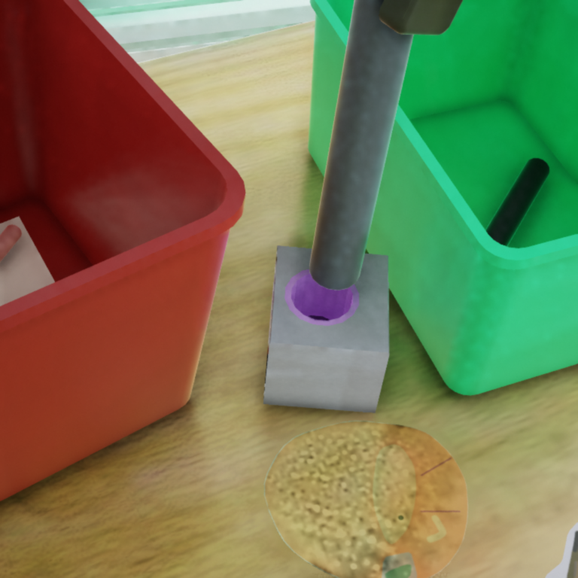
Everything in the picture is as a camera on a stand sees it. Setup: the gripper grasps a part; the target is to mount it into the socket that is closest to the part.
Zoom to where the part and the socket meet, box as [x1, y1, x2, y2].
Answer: [220, 150, 490, 420]
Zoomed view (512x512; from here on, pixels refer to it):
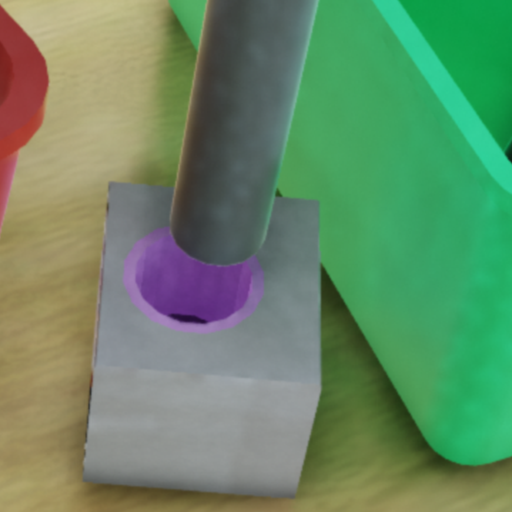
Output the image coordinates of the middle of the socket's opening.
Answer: [193, 277]
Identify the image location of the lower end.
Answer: [216, 234]
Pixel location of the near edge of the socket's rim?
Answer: [186, 323]
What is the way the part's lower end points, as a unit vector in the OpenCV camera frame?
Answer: [-0.10, 0.65, 0.75]
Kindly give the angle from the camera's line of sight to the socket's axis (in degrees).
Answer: 40
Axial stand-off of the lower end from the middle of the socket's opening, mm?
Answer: 8 mm
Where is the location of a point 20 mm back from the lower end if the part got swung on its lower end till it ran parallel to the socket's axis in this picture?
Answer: [229, 151]
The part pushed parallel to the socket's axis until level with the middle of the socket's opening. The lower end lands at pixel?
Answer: [211, 266]
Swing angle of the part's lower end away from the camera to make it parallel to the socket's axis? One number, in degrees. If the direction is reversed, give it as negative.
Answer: +1
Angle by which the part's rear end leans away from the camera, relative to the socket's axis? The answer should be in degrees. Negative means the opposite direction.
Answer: +1
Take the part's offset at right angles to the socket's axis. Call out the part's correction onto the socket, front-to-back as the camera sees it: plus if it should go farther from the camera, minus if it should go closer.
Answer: -3 mm
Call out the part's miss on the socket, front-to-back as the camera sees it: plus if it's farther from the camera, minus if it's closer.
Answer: +3 mm
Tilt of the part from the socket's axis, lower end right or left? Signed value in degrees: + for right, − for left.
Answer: -1
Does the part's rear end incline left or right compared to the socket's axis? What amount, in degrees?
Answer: 1 deg right
